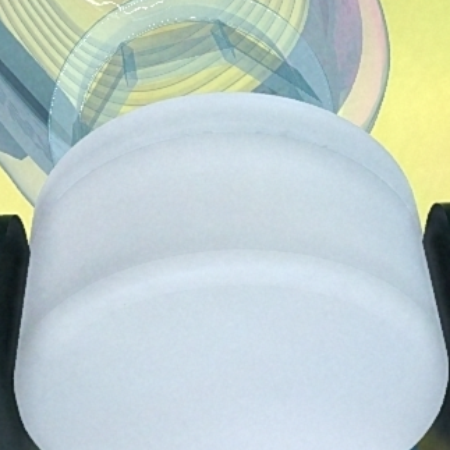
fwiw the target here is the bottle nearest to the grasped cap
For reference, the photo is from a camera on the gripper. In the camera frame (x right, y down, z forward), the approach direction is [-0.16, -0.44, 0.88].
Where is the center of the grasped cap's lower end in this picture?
(227, 244)
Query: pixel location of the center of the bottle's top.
(209, 183)
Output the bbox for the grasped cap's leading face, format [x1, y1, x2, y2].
[32, 91, 417, 358]
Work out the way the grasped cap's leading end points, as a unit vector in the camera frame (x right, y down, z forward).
[-0.07, -0.76, 0.65]
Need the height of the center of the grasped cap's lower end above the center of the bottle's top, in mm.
14.9 mm
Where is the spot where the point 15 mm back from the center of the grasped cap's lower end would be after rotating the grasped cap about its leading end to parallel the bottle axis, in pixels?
(251, 328)
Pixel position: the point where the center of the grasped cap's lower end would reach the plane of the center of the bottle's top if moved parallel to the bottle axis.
(210, 183)
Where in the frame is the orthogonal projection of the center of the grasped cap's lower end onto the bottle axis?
(227, 244)
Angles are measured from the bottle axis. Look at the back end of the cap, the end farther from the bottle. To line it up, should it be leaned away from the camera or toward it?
Toward it
